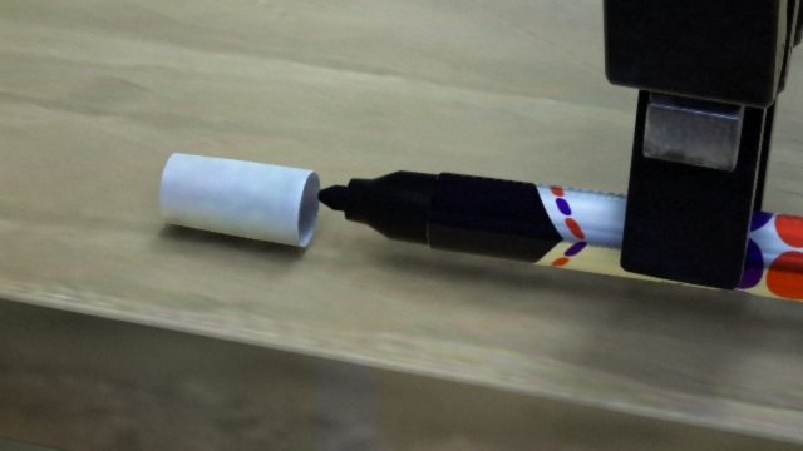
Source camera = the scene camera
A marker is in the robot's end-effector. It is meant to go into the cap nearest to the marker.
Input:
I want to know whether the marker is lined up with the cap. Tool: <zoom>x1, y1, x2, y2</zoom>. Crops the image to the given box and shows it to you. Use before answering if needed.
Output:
<zoom>230, 60, 460, 290</zoom>
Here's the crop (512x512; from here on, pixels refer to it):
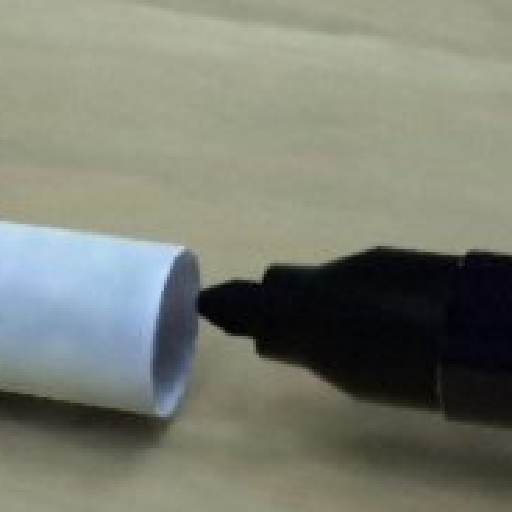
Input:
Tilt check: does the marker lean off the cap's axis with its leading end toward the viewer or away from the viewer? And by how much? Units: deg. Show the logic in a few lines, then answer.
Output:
If it were straight, the marker would be seen about 75° from end-on
It's seen about 74° from end-on
Its back end leans 75 - 74 = 1° toward the viewer, so its leading end points away from the viewer
So: 1° away
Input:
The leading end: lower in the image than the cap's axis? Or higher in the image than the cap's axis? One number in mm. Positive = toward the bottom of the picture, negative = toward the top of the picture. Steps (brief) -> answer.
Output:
Leading end at (195, 301), cap at (176, 332)
Gap along the axis ≈ 0.9 mm
Pushed straight in, it lands at (184, 299)
Its miss has a component of 33.1 px toward the top of the picture
Scale that way ≈ 11.89 px/mm
Offset = 33.1 / 11.89 = 2.8 mm
So: -2.8
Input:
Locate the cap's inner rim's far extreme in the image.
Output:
(197, 334)
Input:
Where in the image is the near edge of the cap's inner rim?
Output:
(154, 329)
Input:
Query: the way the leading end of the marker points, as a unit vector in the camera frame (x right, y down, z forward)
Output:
[-0.96, -0.13, 0.23]
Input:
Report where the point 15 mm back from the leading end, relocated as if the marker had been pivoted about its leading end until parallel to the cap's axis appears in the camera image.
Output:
(366, 327)
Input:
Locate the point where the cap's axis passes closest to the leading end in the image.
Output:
(186, 333)
